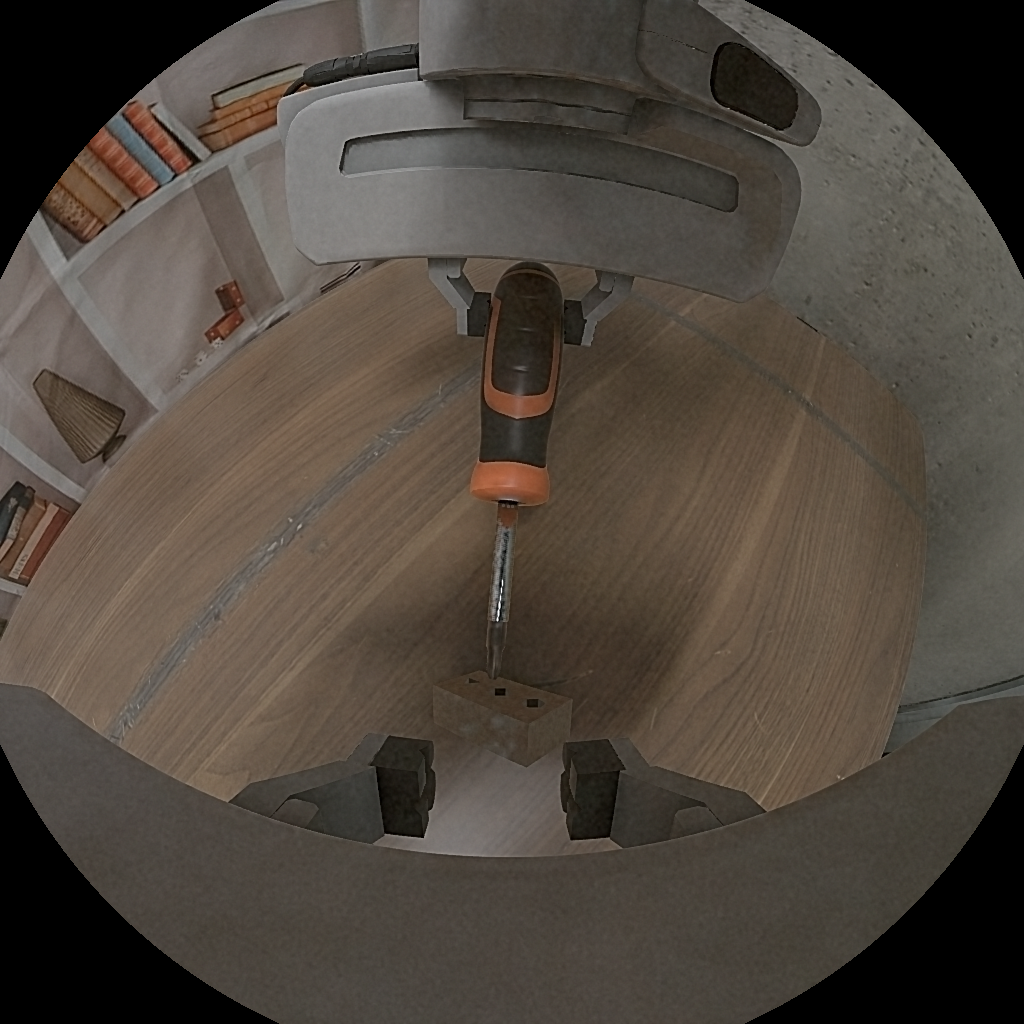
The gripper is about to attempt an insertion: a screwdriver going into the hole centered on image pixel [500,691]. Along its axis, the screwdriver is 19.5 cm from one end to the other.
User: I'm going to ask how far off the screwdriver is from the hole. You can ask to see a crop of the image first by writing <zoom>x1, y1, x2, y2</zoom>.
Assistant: <zoom>420, 590, 570, 740</zoom>
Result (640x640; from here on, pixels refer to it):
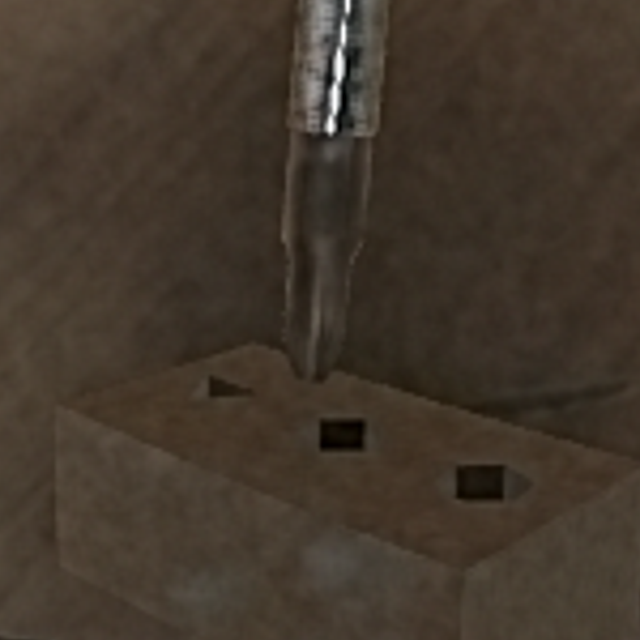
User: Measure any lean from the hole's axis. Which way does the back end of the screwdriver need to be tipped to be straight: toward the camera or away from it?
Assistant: The back end needs to be tipped toward the camera.
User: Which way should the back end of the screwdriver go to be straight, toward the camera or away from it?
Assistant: Toward the camera, by 5°.
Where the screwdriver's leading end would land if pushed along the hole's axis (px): [309, 457]
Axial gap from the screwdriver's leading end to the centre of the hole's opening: 0.81 cm
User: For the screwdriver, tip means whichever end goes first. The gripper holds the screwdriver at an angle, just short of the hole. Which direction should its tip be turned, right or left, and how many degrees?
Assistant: Right, 4 degrees
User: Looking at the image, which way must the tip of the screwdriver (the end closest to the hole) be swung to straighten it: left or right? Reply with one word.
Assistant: right
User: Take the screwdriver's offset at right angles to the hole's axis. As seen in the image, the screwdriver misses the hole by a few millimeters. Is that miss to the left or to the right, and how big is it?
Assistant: To the left, 3.2 mm
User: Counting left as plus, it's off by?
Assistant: 3.2 mm
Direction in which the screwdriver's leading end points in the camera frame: [-0.09, 0.98, -0.16]
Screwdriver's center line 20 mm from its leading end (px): [327, 176]
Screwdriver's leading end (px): [310, 380]
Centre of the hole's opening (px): [342, 435]
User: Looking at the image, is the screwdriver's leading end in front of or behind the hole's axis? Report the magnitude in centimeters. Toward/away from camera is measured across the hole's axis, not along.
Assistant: 0.59 cm in front
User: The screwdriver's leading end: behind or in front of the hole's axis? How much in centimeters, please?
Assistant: 0.59 cm in front
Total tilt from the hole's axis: 7 deg
